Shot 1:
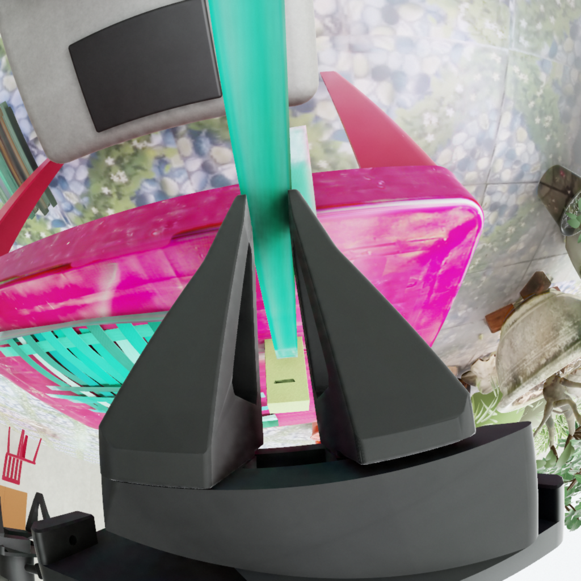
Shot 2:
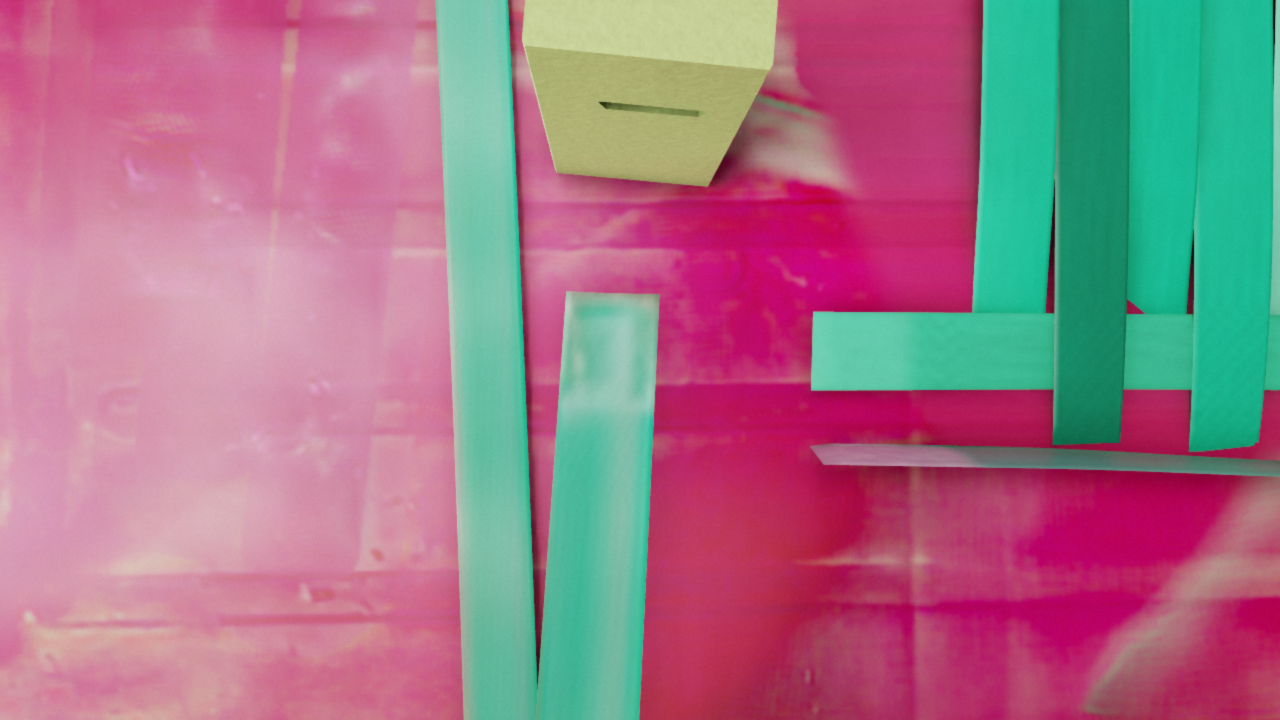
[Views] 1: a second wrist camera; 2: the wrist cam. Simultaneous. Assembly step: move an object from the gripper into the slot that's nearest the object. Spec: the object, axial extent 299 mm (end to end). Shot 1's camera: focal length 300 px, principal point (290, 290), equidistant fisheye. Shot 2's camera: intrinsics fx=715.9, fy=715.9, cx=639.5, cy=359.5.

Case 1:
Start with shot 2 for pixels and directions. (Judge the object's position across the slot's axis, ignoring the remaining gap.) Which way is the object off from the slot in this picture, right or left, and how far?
Left, 4.0 mm

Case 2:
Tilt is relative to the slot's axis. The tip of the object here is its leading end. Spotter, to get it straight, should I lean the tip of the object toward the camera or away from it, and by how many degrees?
Toward the camera, 9°

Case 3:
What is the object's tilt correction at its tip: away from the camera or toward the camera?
The tip needs 9° toward the camera.

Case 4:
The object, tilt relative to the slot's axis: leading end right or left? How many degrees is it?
left, 1°

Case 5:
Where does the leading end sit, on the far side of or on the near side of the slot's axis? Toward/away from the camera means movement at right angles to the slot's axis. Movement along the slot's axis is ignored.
far side

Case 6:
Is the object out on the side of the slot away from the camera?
Yes
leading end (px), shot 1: (287, 358)
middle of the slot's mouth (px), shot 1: (284, 381)
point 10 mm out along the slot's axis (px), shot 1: (283, 376)
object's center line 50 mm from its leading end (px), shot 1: (284, 330)
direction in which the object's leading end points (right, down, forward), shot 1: [0.03, 0.52, 0.85]
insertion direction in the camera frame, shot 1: [0.03, 0.65, 0.76]
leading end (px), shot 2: (613, 291)
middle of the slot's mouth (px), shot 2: (652, 109)
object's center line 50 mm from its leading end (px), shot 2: (592, 605)
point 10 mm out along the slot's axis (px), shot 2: (647, 172)
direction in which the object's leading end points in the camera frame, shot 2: [0.06, -0.98, 0.18]
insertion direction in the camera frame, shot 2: [0.08, -1.00, 0.02]
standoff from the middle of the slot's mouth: 28.6 mm
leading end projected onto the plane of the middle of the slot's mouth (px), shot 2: (626, 121)
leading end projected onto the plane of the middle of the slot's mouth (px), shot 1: (288, 374)

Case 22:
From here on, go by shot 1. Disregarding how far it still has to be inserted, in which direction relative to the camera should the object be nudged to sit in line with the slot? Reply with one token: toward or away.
toward

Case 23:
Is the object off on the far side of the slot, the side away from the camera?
Yes
